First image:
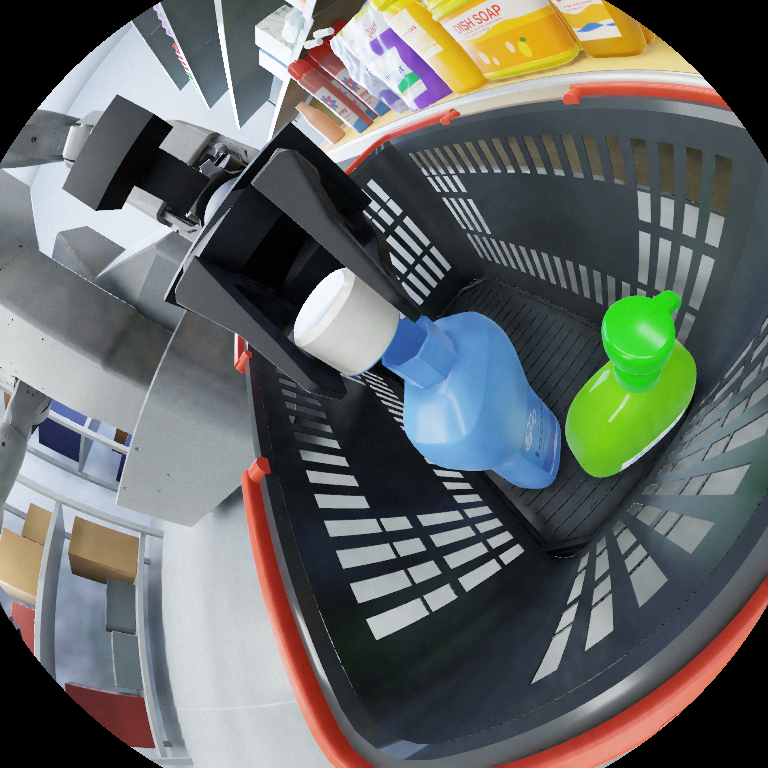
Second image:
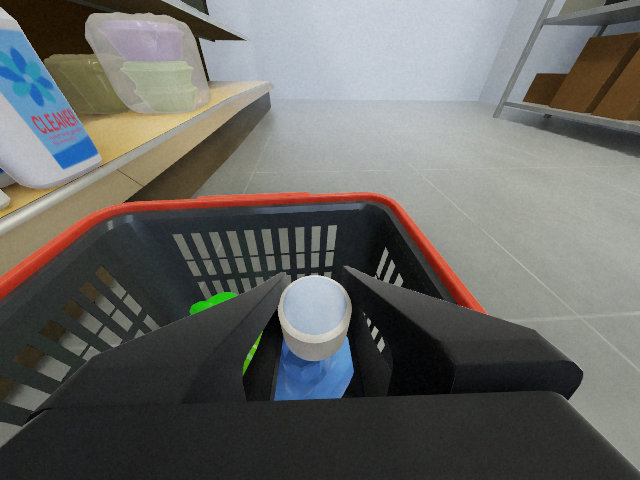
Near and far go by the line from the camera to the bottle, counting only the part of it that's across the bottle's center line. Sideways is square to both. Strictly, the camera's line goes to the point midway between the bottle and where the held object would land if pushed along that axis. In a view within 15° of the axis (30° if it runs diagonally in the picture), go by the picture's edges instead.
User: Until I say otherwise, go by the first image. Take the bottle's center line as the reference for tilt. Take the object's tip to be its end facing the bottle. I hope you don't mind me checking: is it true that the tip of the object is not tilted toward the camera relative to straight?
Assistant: No
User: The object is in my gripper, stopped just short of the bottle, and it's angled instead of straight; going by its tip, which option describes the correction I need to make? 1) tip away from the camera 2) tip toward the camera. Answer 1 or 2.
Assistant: 1
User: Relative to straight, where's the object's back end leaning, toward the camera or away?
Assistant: It's leaning away from the camera.
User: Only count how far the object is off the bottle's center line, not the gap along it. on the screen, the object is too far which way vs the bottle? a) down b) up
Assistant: a
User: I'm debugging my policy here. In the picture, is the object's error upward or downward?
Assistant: Downward
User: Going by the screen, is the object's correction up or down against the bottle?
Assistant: The correction is up on the screen.
